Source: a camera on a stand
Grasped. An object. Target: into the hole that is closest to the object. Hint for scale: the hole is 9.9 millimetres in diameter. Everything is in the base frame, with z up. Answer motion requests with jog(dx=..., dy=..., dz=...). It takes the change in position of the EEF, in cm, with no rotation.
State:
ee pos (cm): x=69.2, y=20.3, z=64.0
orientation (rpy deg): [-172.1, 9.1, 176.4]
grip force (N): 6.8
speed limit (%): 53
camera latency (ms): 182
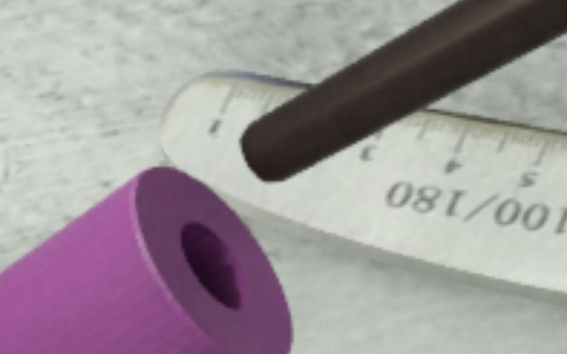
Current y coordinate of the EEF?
20.3 cm
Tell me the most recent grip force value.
6.8 N
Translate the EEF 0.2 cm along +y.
jog(dx=0.0, dy=0.2, dz=0.0)
